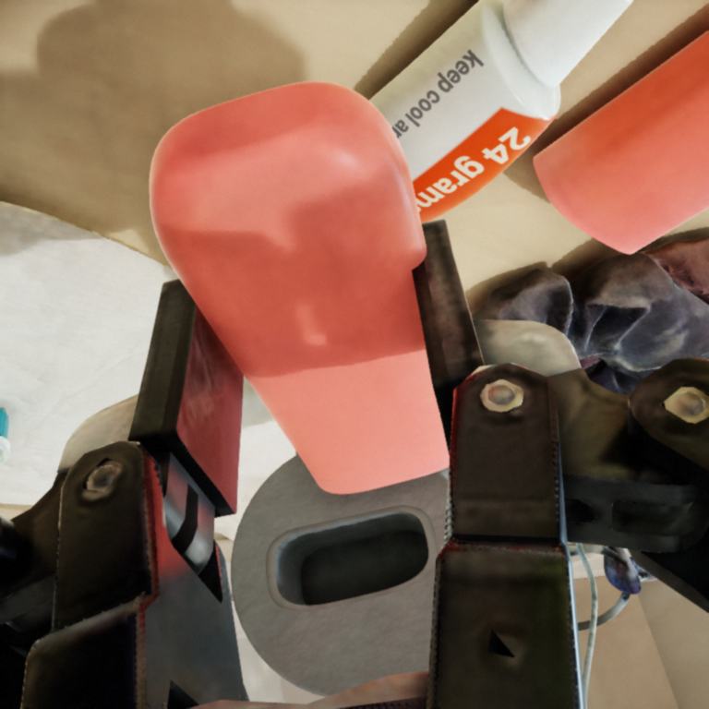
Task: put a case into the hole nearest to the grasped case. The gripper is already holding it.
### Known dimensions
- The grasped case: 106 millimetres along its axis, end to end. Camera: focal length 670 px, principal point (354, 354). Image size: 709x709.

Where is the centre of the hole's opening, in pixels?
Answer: (350, 558)
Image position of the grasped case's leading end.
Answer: (391, 449)
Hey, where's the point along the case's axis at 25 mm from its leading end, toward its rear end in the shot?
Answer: (372, 407)
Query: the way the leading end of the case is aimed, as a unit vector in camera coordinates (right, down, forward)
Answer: [0.22, 0.49, 0.84]
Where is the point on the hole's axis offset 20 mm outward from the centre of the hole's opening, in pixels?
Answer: (336, 546)
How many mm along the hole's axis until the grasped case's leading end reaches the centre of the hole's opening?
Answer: Unclear when looking along the axis: probably 12 to 32 mm. A look from the side would settle it.
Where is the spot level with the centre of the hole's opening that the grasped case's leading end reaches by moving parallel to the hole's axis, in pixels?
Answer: (400, 470)
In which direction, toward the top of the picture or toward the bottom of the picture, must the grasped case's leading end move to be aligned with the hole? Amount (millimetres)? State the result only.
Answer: down, 23.9 mm
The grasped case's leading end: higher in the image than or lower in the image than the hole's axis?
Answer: higher
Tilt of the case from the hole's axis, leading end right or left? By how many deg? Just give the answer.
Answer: right, 2 degrees
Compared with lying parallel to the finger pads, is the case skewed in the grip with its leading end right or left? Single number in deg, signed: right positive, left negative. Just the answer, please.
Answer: 1
